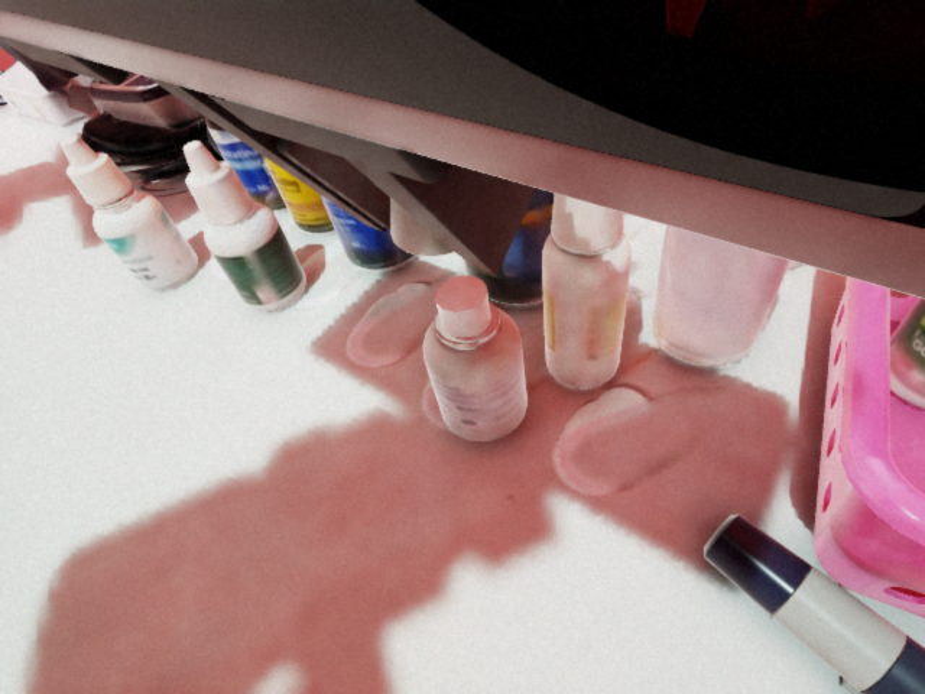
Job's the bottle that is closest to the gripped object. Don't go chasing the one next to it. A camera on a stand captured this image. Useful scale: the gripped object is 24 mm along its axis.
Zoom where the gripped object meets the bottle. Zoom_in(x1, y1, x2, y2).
zoom_in(350, 160, 580, 390)
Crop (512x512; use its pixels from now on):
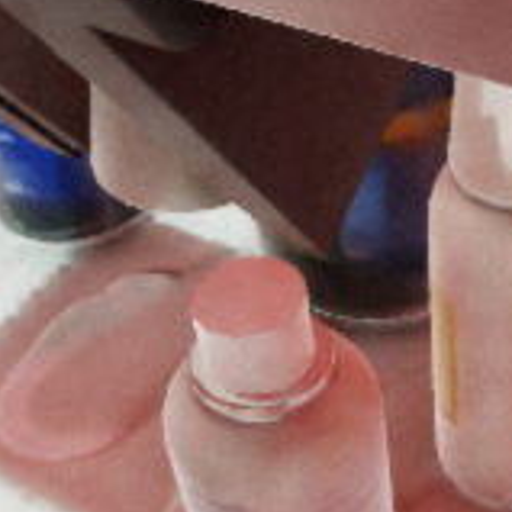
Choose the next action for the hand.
Tilt the gripped object's top 7 degrees to the left and 3 degrees nearer to the camera, pivoting on its bottom. Shift the gripped object 3 mm to the right and 4 mm further from the camera. Then slide it straight on.
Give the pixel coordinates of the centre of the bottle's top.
(247, 294)
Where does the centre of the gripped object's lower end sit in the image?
(188, 160)
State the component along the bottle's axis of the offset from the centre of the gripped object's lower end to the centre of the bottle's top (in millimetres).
24
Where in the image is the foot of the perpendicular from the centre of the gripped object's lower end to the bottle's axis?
(212, 129)
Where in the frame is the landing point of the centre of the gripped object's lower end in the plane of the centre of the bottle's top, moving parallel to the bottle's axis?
(228, 325)
